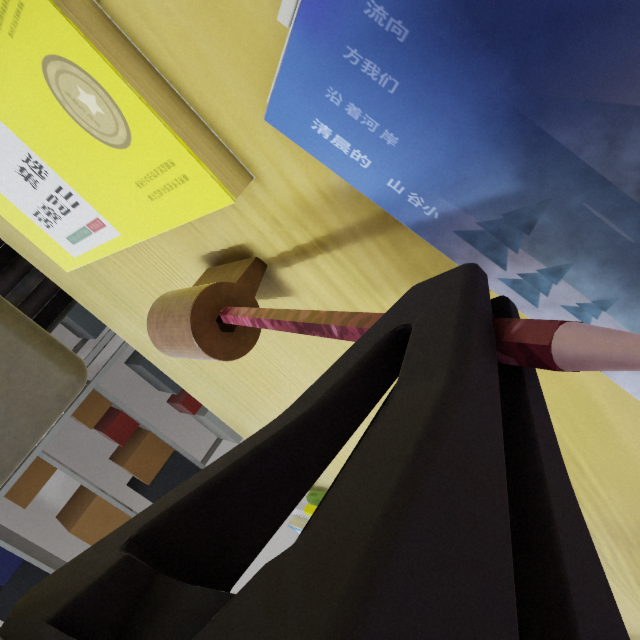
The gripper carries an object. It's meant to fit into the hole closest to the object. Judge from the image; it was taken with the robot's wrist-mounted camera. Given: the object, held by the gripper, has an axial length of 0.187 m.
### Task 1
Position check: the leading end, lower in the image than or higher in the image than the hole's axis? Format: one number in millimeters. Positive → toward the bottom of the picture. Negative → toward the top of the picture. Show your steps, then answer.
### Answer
Leading end at (228, 314), hole at (227, 321)
Gap along the axis ≈ 3.1 mm
Pushed straight in, it lands at (225, 315)
Its miss has a component of 6.2 px toward the top of the picture
Scale that way ≈ 2.6 px/mm
Offset = 6.2 / 2.6 = 2.4 mm
Answer: -2.4
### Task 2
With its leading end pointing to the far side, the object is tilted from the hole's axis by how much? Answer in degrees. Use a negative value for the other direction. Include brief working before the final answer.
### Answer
Leading end at (228, 314)
50 mm back along its center line: (270, 318)
If it were straight, that would be at (300, 309)
The difference has a component of 28.5 px to the near side
At about 2.79 px/mm, that's 28.5 / 2.79 = 10.2 mm
Its tail end leans asin(10.2 / 50) = 12° that way, so its leading end points to the far side
Answer: +12
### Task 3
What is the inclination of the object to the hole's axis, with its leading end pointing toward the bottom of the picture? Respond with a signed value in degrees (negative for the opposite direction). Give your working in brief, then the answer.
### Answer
Leading end at (228, 314)
50 mm back along its center line: (270, 318)
If it were straight, that would be at (300, 309)
The difference has a component of 7.2 px toward the bottom of the picture
At about 3.27 px/mm, that's 7.2 / 3.27 = 2.2 mm
Its tail end leans asin(2.2 / 50) = 3° that way, so its leading end points toward the top of the picture
Answer: -3
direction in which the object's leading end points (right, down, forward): [-0.40, -0.03, 0.92]
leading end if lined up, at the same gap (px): (231, 321)
